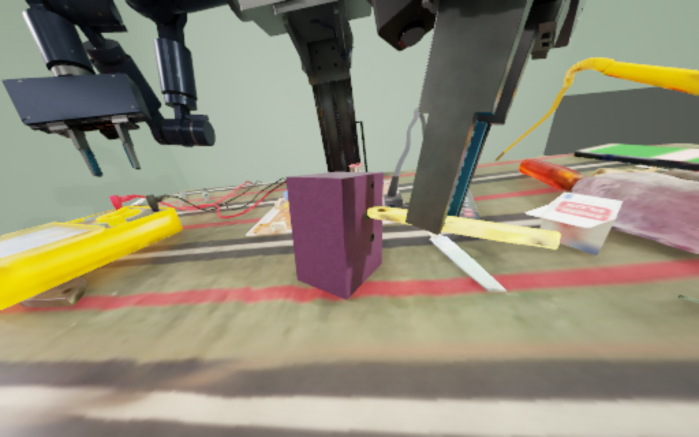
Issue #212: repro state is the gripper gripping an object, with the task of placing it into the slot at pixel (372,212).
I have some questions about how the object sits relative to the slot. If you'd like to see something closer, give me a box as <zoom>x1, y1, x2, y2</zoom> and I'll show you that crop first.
<zoom>340, 130, 500, 290</zoom>
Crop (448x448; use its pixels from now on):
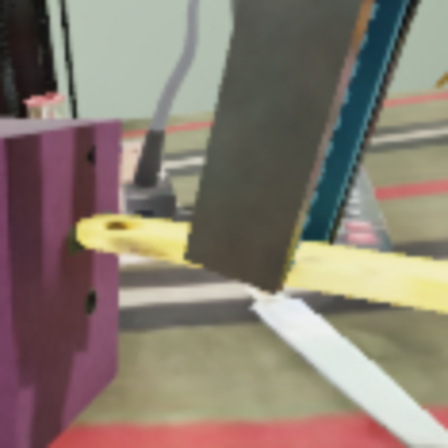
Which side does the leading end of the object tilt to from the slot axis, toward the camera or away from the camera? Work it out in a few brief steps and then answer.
If it were straight, the object would be seen about 64° from end-on
It's seen about 57° from end-on
Its tail end leans 64 - 57 = 7° toward the camera, so its leading end points away from the camera
Answer: away
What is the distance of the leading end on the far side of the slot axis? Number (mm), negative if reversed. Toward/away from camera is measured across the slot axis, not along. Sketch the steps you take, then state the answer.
Leading end at (83,226), slot at (91,231)
Gap along the axis ≈ 1.4 mm
Pushed straight in, it lands at (78,226)
Its miss has a component of 14.0 px toward the camera
Scale that way ≈ 1.82 px/mm
Offset = 14.0 / 1.82 = 7.7 mm
Answer: -7.7
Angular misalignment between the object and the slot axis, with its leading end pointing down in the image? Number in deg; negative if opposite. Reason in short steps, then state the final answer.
Leading end at (83,226)
50 mm back along its center line: (313,264)
If it were straight, that would be at (320,254)
The difference has a component of 9.8 px down in the image
At about 5.43 px/mm, that's 9.8 / 5.43 = 1.8 mm
Its tail end leans asin(1.8 / 50) = 2° that way, so its leading end points up in the image
Answer: -2
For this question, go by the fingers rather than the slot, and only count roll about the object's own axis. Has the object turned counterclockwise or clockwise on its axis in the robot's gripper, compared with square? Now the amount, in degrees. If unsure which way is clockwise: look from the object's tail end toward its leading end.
counterclockwise, 1 degree
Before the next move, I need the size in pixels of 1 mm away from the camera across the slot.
1.7
